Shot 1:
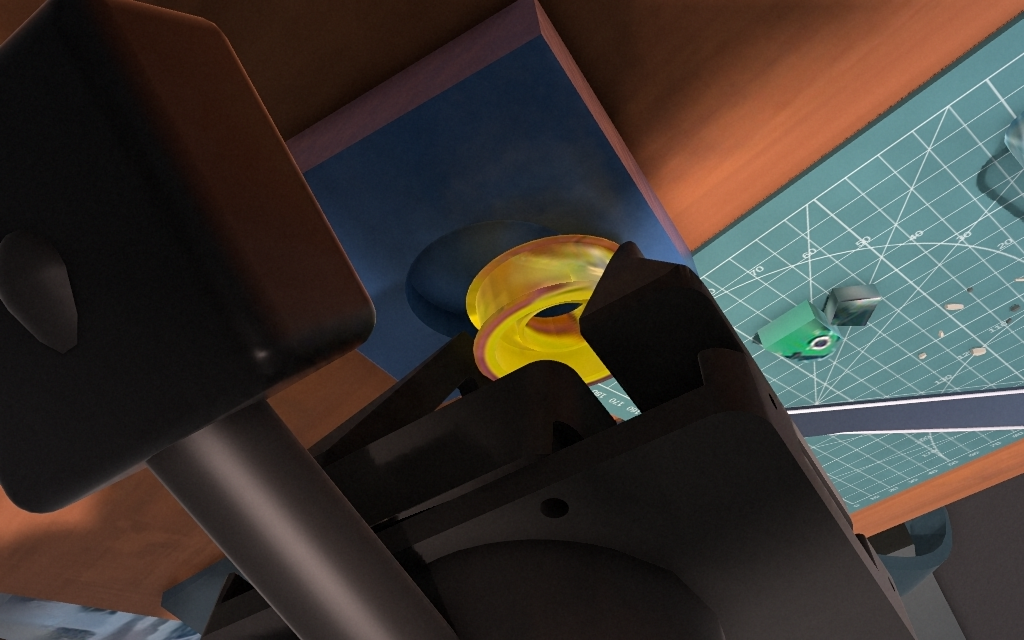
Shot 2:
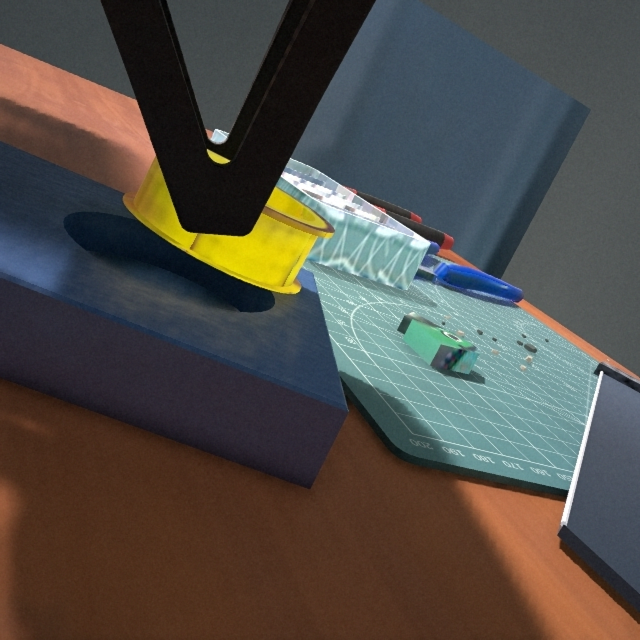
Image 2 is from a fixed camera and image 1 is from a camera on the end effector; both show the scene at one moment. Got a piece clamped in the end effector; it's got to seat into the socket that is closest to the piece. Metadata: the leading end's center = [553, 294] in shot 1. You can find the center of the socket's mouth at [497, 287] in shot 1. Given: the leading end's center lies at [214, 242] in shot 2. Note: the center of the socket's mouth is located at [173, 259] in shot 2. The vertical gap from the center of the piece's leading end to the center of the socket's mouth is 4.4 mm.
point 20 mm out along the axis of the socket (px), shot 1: [503, 344]
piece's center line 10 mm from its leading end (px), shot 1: [560, 323]
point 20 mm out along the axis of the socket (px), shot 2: [206, 179]
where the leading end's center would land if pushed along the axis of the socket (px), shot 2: [207, 258]
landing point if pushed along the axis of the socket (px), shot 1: [551, 282]
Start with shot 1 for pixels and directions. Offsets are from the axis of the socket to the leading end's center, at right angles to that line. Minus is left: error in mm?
15 mm
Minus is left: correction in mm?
-15 mm
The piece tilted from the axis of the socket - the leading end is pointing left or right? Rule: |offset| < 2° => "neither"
left
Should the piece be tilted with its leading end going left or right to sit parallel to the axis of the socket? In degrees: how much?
3° right
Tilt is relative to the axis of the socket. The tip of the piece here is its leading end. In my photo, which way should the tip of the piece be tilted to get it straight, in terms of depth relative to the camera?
Away from the camera
